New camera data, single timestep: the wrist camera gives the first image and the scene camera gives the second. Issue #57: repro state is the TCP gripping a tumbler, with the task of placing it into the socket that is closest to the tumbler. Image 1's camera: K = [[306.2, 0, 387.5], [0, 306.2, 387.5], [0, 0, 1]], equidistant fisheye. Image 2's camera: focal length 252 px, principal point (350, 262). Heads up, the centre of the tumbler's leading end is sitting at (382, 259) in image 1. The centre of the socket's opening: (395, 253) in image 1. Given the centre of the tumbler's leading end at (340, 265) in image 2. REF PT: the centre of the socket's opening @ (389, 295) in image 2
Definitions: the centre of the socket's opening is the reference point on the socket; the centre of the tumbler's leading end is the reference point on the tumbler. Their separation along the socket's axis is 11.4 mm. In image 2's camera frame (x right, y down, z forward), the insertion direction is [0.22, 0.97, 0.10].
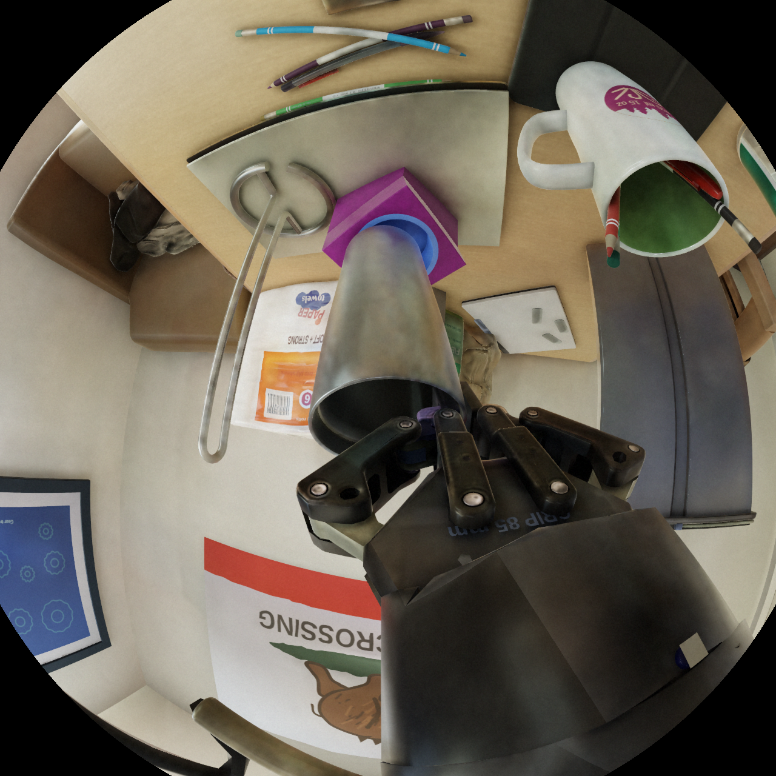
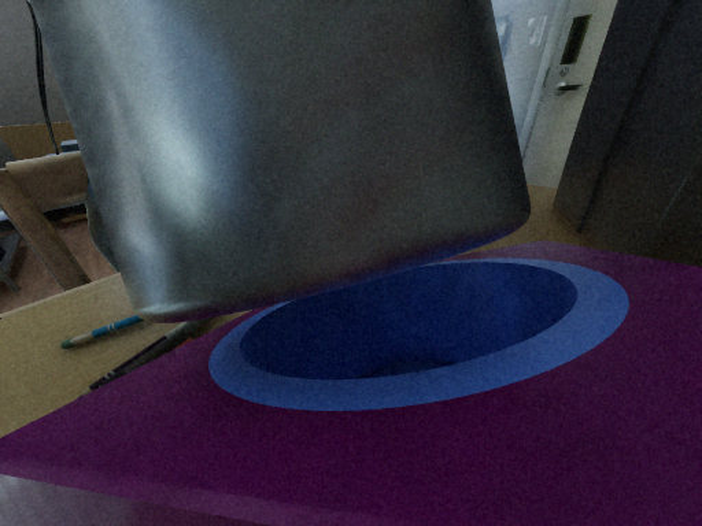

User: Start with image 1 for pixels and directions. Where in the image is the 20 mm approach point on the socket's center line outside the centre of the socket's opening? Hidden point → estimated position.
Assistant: (396, 262)
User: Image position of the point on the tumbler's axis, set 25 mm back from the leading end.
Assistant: (383, 271)
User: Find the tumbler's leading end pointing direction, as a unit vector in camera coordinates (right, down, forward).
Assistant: [-0.03, -0.76, 0.65]
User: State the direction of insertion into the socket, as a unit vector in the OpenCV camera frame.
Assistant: [-0.03, -0.78, 0.62]
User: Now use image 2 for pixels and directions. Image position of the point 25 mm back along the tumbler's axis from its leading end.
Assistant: (312, 156)
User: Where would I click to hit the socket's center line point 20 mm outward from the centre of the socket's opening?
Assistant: (373, 220)
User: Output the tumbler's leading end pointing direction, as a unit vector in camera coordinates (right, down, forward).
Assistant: [0.25, 0.97, 0.07]
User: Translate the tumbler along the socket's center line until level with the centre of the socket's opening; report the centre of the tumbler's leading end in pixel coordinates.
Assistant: (351, 312)
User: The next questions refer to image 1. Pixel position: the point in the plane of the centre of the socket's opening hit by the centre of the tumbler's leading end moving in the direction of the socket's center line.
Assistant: (382, 254)
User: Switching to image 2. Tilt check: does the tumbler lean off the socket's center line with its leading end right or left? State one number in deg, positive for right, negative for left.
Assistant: +2
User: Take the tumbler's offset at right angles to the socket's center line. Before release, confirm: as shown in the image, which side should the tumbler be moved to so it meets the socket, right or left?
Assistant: Right
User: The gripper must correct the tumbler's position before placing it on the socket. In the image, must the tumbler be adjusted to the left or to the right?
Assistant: To the right
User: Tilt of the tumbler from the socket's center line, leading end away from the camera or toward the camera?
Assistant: Toward
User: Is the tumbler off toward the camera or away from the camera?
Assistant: toward the camera
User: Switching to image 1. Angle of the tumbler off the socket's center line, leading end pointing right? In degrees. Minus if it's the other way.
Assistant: 0
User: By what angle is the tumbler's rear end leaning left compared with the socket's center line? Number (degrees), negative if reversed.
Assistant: 0
